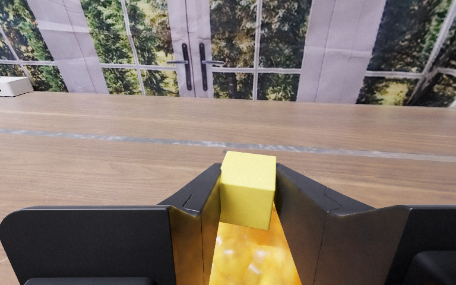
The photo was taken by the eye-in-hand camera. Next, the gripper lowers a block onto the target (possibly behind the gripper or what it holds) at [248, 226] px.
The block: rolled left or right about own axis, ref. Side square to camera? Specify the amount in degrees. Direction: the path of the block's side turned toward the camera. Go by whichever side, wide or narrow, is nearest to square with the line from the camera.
Left, 5°
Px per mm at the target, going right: 1.9
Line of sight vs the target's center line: 40°
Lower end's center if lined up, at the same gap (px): (248, 211)
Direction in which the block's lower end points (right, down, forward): [-0.01, 0.86, 0.50]
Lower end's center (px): (245, 206)
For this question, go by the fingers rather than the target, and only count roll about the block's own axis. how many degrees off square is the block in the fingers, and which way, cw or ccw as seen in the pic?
12° cw
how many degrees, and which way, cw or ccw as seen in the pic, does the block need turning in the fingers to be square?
12° ccw
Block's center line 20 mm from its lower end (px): (247, 175)
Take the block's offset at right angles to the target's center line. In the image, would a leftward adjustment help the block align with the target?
No
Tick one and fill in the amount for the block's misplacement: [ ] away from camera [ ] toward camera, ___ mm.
Away from camera, 3 mm
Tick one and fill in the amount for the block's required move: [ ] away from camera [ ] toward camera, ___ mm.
Toward camera, 3 mm
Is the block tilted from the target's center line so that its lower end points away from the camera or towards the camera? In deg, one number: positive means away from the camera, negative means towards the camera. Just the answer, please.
1
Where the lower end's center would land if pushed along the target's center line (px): (245, 222)
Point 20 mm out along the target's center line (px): (249, 198)
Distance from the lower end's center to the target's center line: 3 mm
